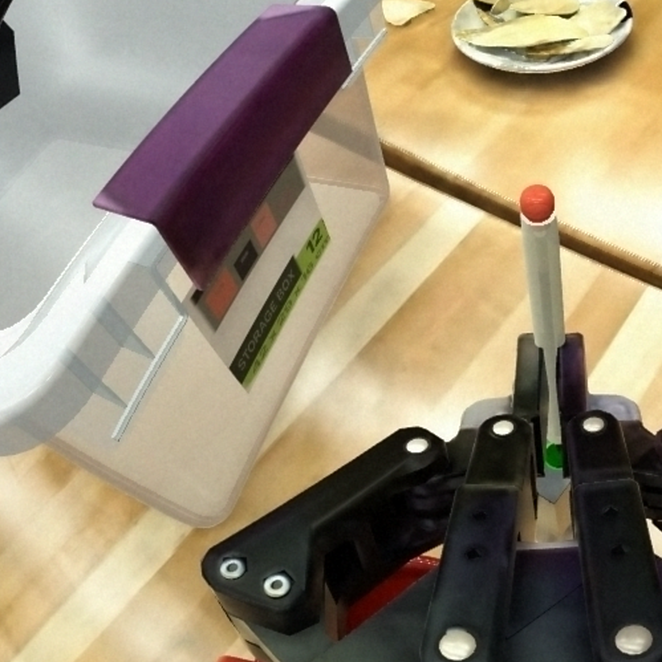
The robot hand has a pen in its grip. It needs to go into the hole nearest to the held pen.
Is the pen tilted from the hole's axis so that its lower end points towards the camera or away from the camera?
towards
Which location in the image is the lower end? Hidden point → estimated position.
[559, 452]
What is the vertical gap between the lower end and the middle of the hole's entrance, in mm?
2 mm
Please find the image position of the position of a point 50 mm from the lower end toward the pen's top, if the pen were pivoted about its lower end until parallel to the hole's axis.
[552, 390]
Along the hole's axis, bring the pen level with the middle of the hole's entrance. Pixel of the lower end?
[559, 454]
